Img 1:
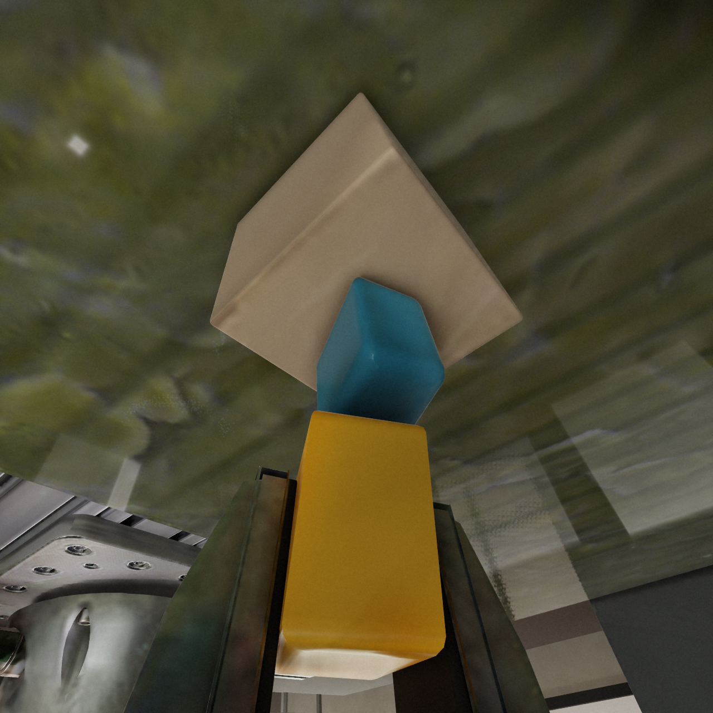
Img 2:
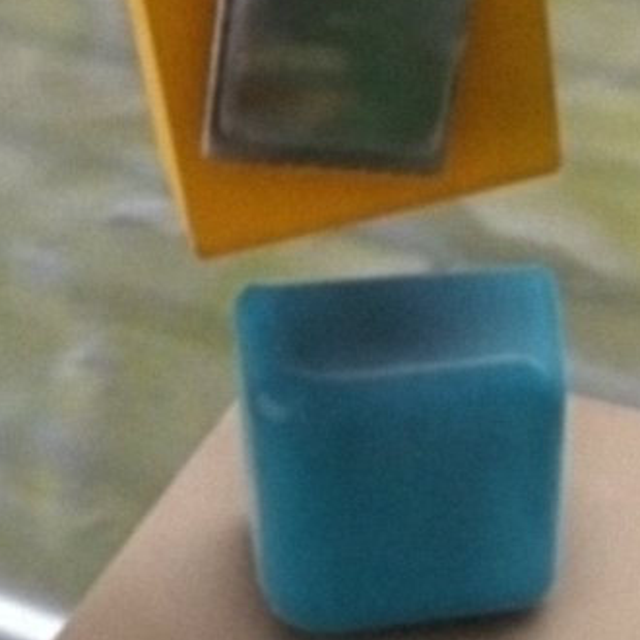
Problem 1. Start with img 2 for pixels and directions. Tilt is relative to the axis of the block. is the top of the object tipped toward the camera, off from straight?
no

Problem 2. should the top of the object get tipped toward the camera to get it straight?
yes

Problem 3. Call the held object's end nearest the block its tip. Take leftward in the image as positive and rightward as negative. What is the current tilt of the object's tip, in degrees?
-7°

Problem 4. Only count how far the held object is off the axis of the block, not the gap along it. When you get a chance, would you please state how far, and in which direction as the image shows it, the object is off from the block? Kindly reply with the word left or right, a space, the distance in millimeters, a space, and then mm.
left 4 mm

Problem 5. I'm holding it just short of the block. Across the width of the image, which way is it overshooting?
To the left.

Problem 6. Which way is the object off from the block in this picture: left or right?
left

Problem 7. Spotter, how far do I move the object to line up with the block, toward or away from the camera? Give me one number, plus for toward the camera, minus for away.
+8 mm
